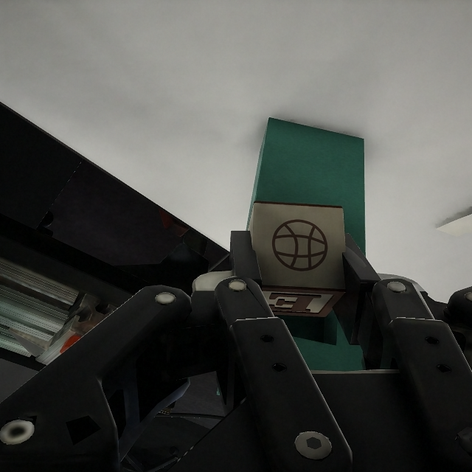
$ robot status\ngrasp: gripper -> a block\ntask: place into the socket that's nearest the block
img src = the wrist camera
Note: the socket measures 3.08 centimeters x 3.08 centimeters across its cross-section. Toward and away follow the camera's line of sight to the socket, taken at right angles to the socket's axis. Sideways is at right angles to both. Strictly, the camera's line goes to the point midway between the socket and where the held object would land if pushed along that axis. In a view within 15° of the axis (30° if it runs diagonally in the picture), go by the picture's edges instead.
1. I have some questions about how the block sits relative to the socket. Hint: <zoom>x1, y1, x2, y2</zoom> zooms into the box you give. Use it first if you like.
<zoom>160, 160, 410, 410</zoom>
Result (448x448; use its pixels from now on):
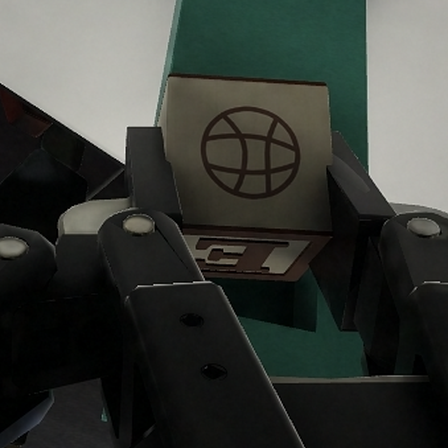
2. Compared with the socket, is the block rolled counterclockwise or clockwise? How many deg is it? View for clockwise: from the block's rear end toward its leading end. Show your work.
Across its leading end, its midline runs from (151, 204) to (294, 211)
Matched to the socket, that would run from (152, 194) to (293, 221)
So it's rolled about 8° counterclockwise
=> counterclockwise, 8°
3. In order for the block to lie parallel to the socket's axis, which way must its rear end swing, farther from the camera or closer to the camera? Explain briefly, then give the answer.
Leading end at (223, 207)
20 mm back along its center line: (240, 171)
If it were straight, that would be at (248, 151)
The difference has a component of 19.9 px closer to the camera
At about 4.19 px/mm, that's 19.9 / 4.19 = 4.7 mm
Its rear end leans asin(4.7 / 20) = 14° that way, so its leading end points farther from the camera
=> farther
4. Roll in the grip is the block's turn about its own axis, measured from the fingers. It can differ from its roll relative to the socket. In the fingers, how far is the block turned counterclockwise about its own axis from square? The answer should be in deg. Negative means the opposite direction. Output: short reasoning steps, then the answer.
Across its leading end, its midline runs from (151, 204) to (294, 211)
Square in the fingers, that would run from (151, 207) to (294, 208)
So it's rolled about 3° clockwise
=> -3
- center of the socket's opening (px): (248, 253)
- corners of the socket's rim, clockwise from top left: (187, 180), (319, 209), (316, 332), (169, 301)
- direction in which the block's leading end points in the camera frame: [-0.07, 0.41, 0.91]
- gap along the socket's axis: 12.4 mm
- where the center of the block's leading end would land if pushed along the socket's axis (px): (209, 238)
